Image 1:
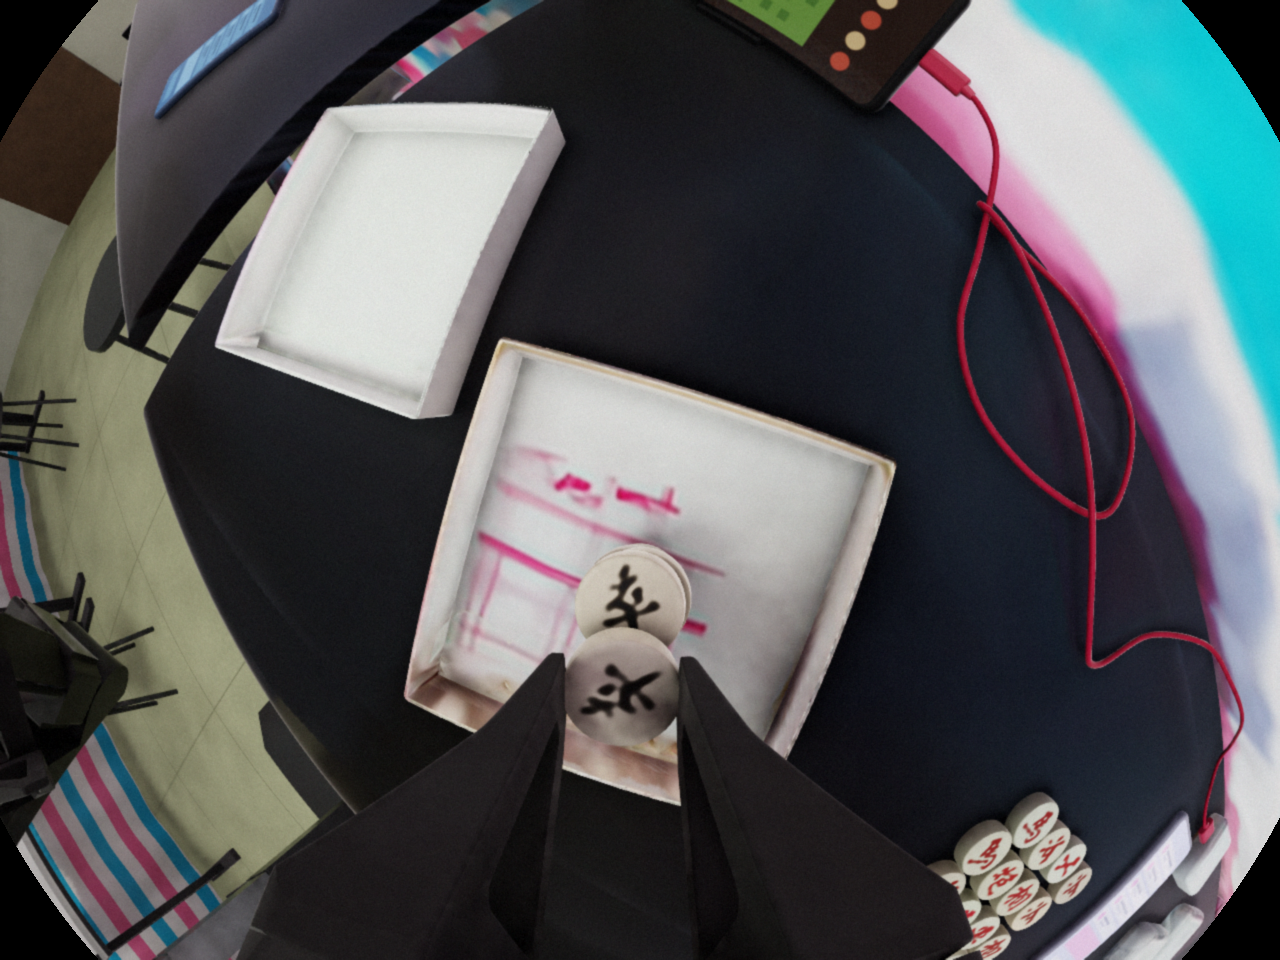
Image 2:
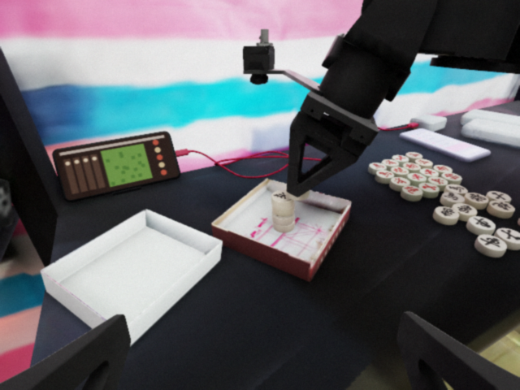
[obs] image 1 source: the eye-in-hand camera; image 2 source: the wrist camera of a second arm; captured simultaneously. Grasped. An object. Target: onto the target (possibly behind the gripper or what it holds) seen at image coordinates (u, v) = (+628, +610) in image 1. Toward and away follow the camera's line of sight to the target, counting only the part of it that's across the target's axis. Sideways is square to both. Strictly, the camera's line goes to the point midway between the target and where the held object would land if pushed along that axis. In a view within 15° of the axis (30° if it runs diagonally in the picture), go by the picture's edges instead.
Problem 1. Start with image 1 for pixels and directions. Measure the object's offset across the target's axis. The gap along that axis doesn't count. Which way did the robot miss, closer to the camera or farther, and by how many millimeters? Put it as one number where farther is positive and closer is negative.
+15.5 mm
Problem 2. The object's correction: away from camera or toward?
Toward the camera.
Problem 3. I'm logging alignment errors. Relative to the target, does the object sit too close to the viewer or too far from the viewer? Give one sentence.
It sits too far from the viewer.
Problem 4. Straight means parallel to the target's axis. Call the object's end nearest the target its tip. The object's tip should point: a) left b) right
b
